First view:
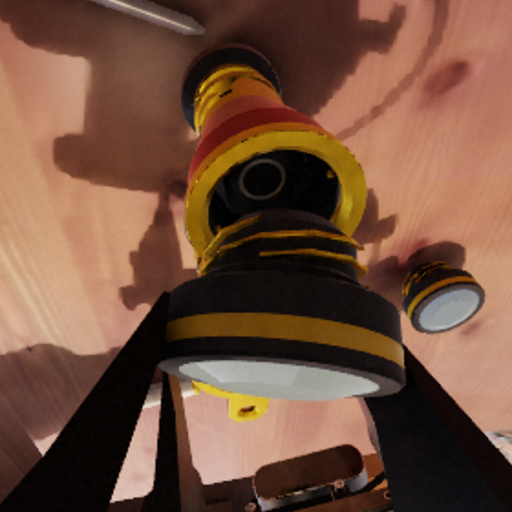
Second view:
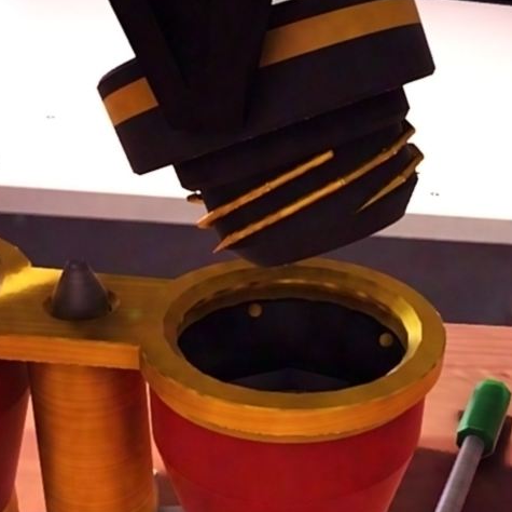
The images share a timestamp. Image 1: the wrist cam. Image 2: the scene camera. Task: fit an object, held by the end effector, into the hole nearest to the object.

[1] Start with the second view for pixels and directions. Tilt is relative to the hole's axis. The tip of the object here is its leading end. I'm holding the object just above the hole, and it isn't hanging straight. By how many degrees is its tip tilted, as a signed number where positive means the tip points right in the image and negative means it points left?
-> 23°

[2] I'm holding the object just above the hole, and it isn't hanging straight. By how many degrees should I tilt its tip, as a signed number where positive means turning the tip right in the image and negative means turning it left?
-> -23°

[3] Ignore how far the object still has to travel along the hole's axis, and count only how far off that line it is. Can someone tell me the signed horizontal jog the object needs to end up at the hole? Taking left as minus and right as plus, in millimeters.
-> -5.5 mm

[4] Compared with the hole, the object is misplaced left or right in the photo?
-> Right

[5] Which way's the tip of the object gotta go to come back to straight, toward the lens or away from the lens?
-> Away

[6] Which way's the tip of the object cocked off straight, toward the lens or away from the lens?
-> Toward

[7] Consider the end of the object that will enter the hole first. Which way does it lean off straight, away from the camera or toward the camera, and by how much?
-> Toward the camera, 16°

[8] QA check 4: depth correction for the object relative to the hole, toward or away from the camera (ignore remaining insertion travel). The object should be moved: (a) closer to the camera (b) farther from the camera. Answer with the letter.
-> a

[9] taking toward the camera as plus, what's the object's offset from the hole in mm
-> -2.2 mm

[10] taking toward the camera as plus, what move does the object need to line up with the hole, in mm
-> +2.2 mm
